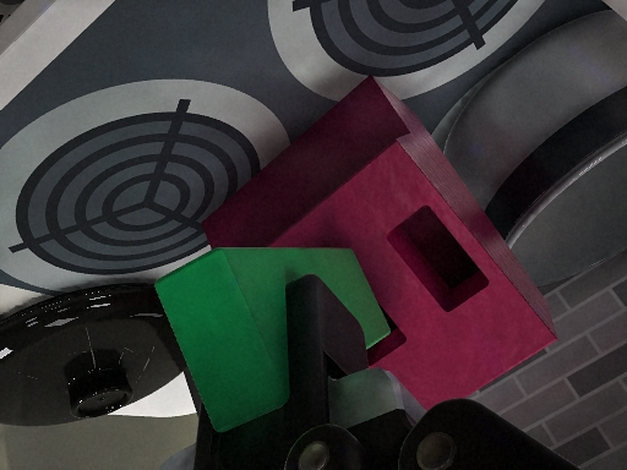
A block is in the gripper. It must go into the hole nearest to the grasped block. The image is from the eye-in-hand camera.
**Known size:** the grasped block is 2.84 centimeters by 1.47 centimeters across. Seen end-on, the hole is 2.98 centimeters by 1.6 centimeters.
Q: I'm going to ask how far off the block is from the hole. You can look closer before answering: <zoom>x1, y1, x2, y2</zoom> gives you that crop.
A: <zoom>130, 100, 500, 470</zoom>
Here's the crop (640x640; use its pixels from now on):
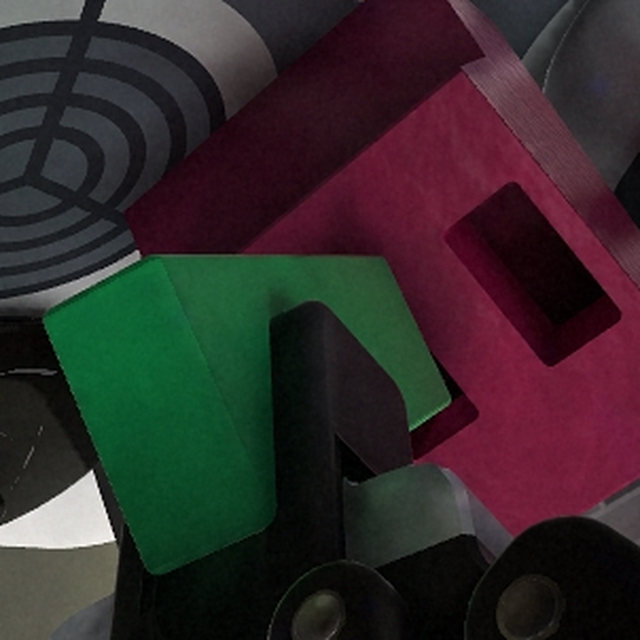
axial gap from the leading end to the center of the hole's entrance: 3.7 mm
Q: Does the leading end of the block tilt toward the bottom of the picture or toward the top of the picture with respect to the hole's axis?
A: down
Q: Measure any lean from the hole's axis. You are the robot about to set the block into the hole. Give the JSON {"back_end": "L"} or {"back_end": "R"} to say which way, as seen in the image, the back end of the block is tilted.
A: {"back_end": "L"}
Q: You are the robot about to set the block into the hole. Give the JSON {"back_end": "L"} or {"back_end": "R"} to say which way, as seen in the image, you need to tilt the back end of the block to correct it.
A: {"back_end": "R"}
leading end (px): (382, 344)
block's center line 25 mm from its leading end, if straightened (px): (349, 393)
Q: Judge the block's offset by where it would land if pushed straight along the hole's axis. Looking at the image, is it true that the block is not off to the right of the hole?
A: Yes
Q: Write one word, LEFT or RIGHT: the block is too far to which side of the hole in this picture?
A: LEFT
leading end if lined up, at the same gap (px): (390, 381)
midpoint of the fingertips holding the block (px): (266, 389)
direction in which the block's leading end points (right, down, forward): [0.31, 0.02, 0.95]
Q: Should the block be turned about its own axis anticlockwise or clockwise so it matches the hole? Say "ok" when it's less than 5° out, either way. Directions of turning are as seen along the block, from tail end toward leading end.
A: anticlockwise
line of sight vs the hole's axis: 22°
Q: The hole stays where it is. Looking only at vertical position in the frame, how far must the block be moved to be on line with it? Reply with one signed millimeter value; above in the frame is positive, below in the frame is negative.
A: -6.7 mm
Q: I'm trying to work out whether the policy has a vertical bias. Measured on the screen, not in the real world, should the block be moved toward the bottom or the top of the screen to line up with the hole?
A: Bottom
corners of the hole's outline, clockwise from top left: (310, 334), (376, 283), (482, 415), (413, 462)
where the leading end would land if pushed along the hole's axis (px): (386, 338)
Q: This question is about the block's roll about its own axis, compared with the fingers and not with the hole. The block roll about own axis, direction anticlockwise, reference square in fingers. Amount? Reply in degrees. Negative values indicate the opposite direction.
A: -1
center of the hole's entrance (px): (395, 374)
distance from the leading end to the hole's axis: 6.9 mm
